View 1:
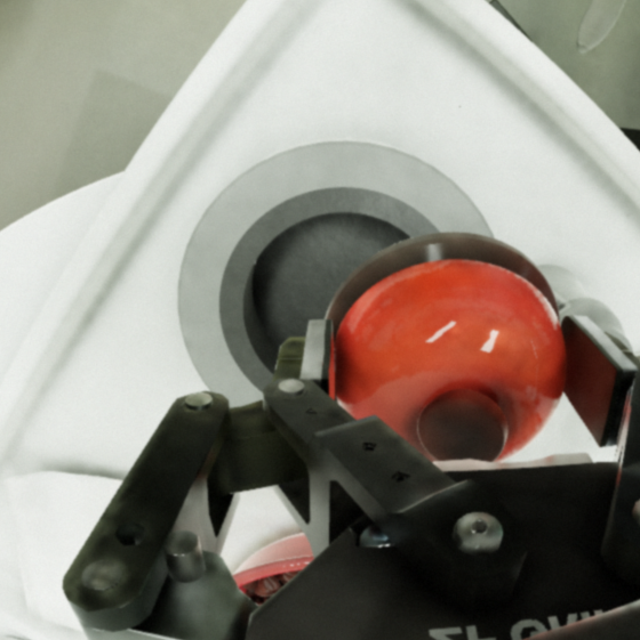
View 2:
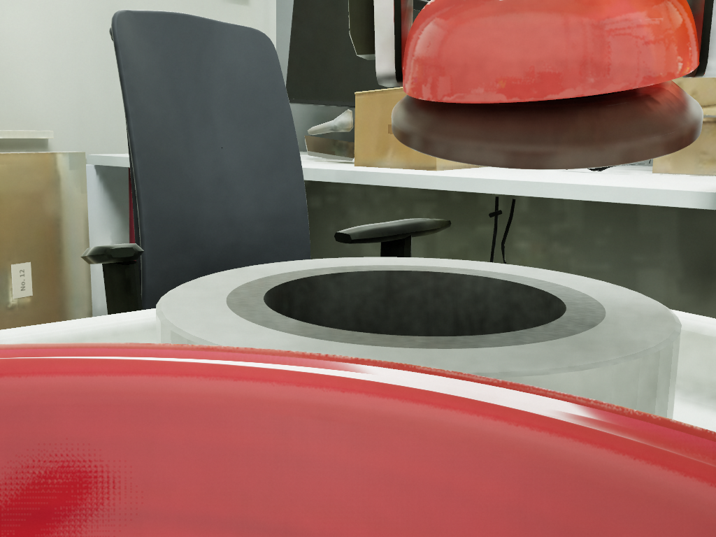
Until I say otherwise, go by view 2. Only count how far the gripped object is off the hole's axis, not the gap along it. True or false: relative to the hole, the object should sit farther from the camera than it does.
False
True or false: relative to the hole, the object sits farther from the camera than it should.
True
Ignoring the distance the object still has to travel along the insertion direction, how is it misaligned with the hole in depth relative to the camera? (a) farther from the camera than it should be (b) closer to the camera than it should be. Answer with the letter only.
a
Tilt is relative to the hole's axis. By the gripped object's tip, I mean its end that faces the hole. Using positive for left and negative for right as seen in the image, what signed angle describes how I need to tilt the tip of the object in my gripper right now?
2°
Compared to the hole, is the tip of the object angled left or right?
Right.
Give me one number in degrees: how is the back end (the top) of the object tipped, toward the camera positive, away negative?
+15°
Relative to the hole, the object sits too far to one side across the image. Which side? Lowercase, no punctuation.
right
